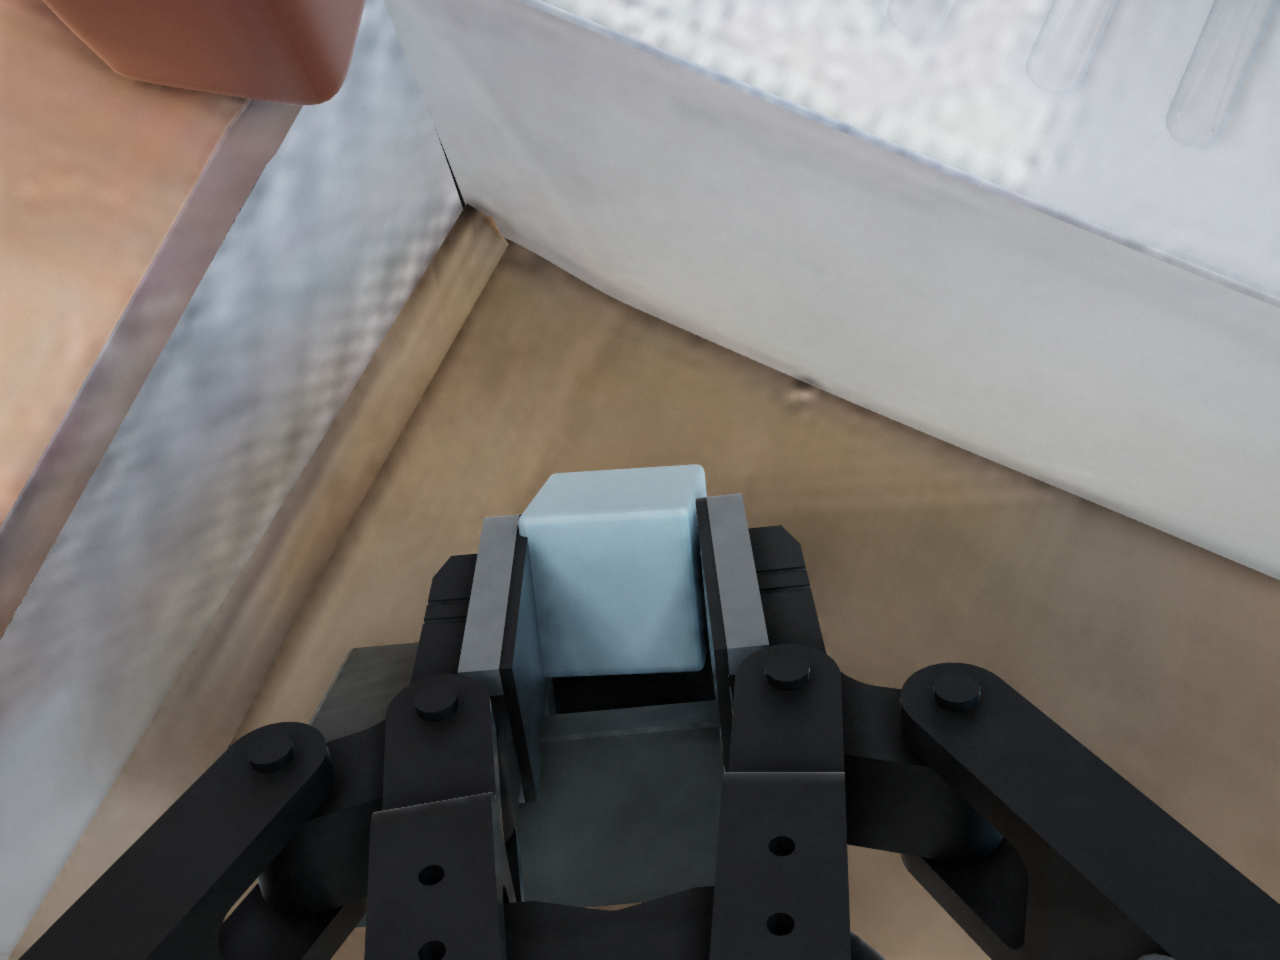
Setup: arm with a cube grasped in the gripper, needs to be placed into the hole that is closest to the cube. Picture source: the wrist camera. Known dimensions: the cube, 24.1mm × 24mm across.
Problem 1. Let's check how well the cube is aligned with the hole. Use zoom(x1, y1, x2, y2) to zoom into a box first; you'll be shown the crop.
zoom(460, 480, 830, 850)
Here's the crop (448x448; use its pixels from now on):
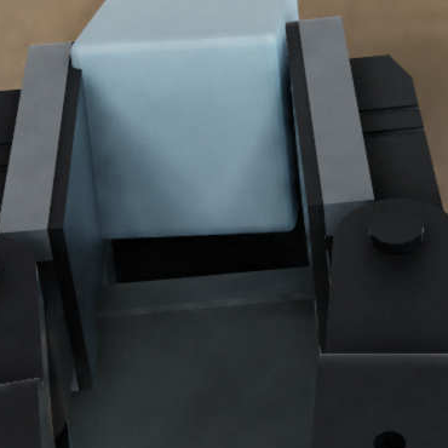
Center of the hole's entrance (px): [208, 230]
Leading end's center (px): [207, 199]
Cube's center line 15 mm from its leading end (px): [194, 83]
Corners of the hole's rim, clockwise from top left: [107, 200], [310, 182], [323, 265], [93, 286]
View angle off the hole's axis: 67.7 degrees
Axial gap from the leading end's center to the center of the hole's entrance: 3 mm
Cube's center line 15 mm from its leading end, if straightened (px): [195, 82]
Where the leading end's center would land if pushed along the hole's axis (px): [209, 220]
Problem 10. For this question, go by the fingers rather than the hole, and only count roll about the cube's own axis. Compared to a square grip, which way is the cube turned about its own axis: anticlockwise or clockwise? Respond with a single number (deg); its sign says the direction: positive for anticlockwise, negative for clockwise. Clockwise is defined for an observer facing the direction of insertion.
-6.9
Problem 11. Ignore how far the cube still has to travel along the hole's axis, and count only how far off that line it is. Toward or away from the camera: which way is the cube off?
Away from the camera
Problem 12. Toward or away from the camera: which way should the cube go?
Toward the camera
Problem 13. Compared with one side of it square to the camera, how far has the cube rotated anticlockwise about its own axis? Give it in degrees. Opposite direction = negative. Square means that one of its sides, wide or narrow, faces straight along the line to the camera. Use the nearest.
-10.2
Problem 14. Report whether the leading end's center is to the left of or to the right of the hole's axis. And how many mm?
0 mm
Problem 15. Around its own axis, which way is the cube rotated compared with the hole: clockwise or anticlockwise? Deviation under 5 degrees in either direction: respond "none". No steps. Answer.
Clockwise
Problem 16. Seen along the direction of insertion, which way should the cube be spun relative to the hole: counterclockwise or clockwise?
It should be spun counterclockwise.
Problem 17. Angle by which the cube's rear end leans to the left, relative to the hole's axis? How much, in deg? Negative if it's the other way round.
0.2
